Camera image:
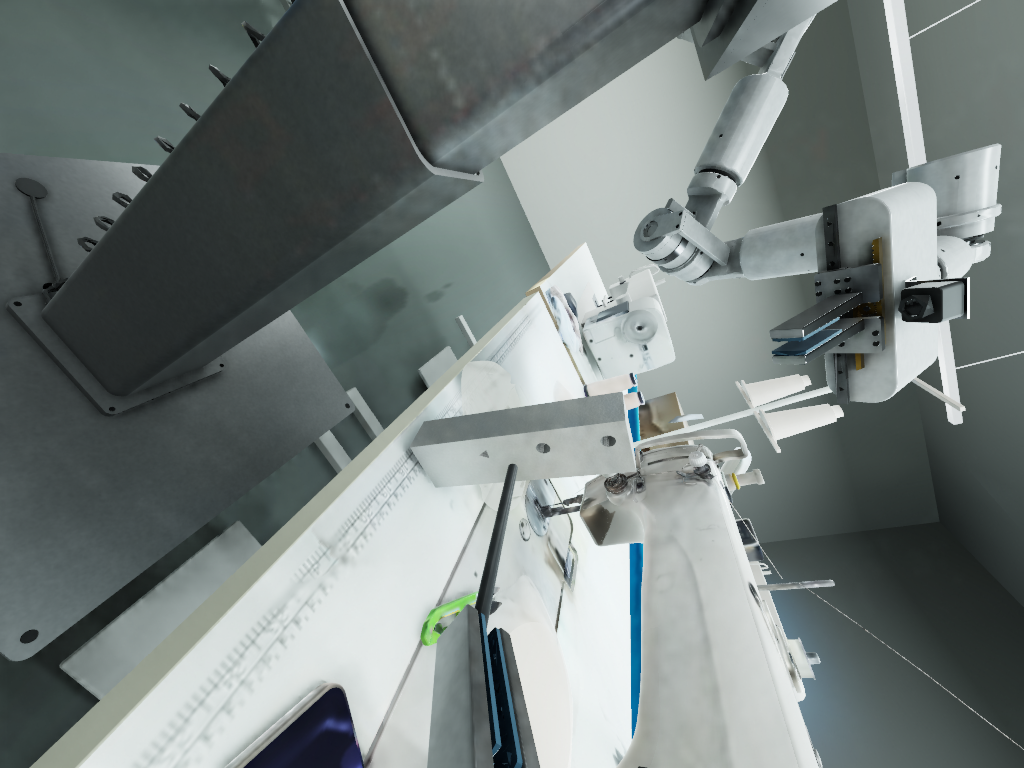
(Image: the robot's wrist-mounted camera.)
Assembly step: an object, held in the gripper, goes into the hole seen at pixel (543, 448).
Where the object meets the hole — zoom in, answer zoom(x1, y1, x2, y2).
zoom(460, 410, 560, 510)
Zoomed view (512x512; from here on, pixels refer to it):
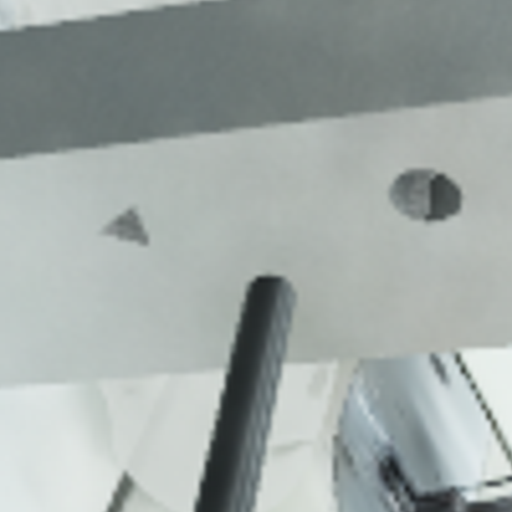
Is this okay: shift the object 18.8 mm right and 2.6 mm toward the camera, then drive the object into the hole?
Not yet. Swing the object's rear end 13° away from the camera, pivoting on its leading end. Then make that move, and slide it straight in.
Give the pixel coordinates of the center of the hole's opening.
(425, 196)
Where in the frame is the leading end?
(270, 295)
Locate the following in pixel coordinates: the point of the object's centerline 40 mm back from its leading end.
(228, 491)
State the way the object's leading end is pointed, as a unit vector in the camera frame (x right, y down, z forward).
[0.13, -0.38, 0.92]
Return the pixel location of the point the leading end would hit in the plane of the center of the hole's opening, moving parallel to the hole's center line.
(297, 181)
